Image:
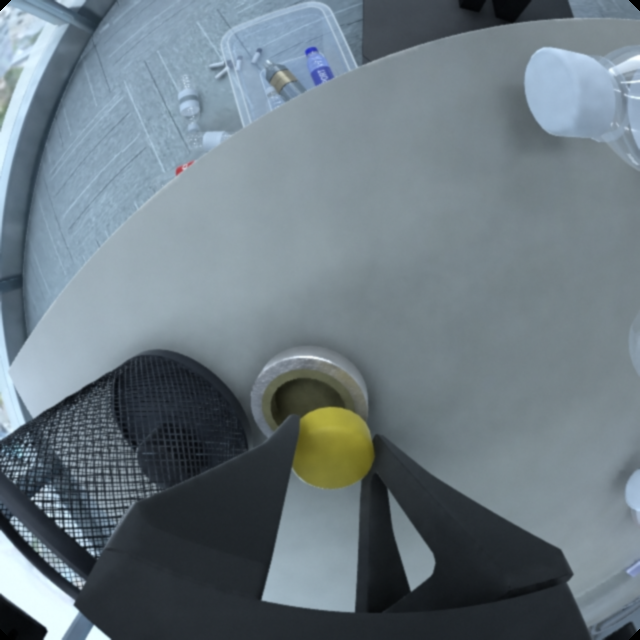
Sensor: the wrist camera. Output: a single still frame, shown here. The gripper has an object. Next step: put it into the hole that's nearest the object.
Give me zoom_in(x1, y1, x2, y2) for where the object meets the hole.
zoom_in(230, 290, 470, 530)
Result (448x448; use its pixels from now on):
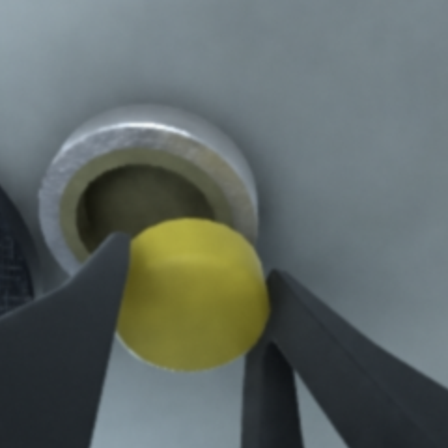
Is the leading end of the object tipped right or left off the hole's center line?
left
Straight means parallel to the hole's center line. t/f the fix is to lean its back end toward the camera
false
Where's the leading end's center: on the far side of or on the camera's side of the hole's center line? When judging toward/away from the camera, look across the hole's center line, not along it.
far side
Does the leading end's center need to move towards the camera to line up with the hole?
yes
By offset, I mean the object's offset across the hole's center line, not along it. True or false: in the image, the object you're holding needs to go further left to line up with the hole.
True
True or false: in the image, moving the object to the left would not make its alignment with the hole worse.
True
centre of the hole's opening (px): [144, 227]
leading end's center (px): [188, 281]
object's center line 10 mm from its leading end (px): [189, 312]
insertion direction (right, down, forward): [0.11, -0.28, 0.95]
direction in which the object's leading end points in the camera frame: [0.02, -0.22, 0.98]
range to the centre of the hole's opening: 12.2 cm
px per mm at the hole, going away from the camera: 3.9
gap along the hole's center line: 11.4 mm
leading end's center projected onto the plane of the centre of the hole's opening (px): [193, 248]
